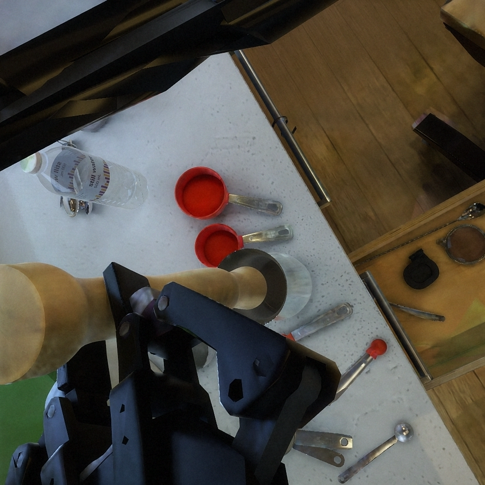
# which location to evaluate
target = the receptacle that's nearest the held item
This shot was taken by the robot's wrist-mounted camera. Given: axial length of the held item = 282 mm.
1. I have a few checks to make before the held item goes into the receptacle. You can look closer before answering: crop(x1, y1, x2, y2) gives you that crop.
crop(190, 190, 360, 360)
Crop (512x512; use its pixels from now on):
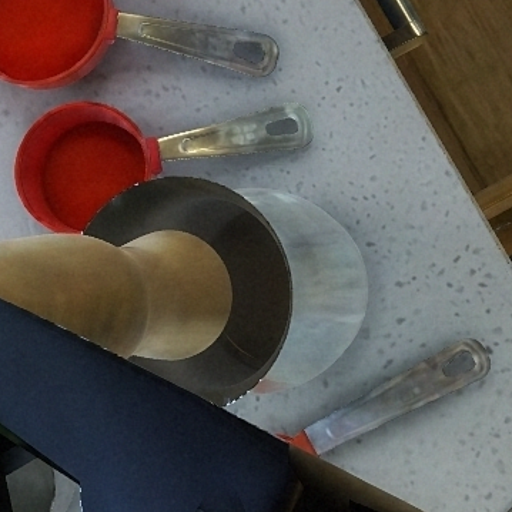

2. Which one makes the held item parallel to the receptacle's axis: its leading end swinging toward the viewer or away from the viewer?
Toward

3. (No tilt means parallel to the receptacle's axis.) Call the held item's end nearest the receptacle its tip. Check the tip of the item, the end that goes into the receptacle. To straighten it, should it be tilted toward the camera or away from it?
Toward the camera

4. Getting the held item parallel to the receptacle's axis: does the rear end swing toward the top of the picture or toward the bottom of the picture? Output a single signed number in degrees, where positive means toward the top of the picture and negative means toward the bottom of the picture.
+2

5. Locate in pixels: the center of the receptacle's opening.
[176, 294]

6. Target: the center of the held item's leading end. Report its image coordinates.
[170, 294]

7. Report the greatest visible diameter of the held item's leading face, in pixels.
128 px

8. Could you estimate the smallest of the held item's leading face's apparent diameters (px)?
121 px

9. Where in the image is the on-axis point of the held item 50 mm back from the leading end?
[121, 302]

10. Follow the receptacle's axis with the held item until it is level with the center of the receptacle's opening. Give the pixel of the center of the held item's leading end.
[176, 294]

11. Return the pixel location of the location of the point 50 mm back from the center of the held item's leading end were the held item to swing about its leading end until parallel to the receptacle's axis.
[116, 297]

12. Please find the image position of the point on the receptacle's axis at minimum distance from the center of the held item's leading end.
[171, 294]
